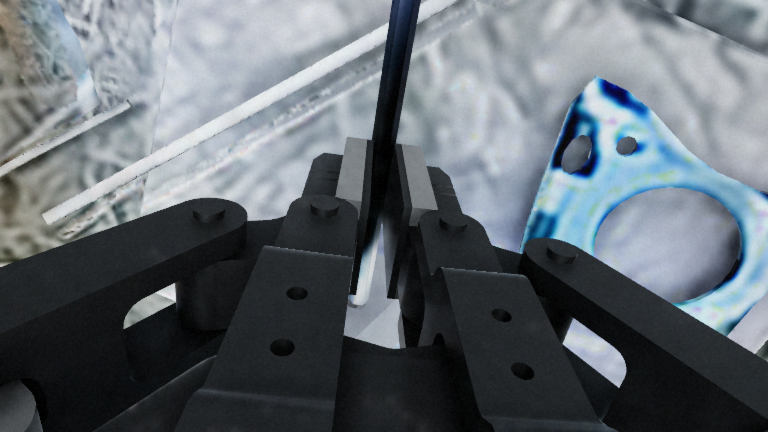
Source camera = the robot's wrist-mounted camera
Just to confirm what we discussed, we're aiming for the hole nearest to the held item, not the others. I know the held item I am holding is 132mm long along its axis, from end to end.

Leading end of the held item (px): (358, 298)
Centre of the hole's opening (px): (354, 301)
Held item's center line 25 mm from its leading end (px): (369, 232)
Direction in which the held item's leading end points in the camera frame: [-0.15, 0.83, 0.55]
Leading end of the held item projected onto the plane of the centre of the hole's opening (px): (353, 312)

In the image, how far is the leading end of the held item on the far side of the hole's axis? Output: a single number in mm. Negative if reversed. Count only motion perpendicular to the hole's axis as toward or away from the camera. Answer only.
-5.2

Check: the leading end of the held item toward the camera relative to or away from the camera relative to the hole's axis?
Toward

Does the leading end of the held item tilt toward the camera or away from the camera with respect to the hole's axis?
Away

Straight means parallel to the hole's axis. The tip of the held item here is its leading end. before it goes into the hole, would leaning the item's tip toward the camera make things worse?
no
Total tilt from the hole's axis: 10°
